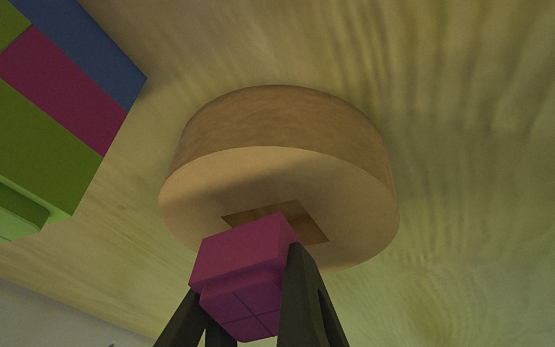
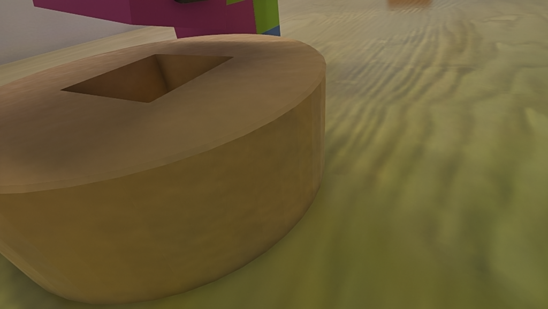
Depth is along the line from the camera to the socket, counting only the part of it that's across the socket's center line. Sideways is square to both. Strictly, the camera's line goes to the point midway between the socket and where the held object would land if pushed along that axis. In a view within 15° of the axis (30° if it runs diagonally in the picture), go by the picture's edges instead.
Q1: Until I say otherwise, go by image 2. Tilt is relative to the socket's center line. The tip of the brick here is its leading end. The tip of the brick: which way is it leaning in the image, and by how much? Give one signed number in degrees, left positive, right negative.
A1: 15°

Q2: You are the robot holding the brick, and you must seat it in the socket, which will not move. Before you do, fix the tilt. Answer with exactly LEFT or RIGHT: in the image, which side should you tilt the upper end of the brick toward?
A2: LEFT

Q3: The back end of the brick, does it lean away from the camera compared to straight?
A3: Yes

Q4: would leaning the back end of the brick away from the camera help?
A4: no

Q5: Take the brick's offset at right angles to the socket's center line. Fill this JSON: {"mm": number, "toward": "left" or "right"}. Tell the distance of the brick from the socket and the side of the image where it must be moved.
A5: {"mm": 1.6, "toward": "left"}

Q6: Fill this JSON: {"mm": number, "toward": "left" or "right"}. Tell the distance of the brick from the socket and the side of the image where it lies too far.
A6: {"mm": 1.6, "toward": "right"}

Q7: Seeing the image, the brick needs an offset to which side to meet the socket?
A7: The left

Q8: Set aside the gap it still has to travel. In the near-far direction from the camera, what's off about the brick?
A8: It's too far from the camera.
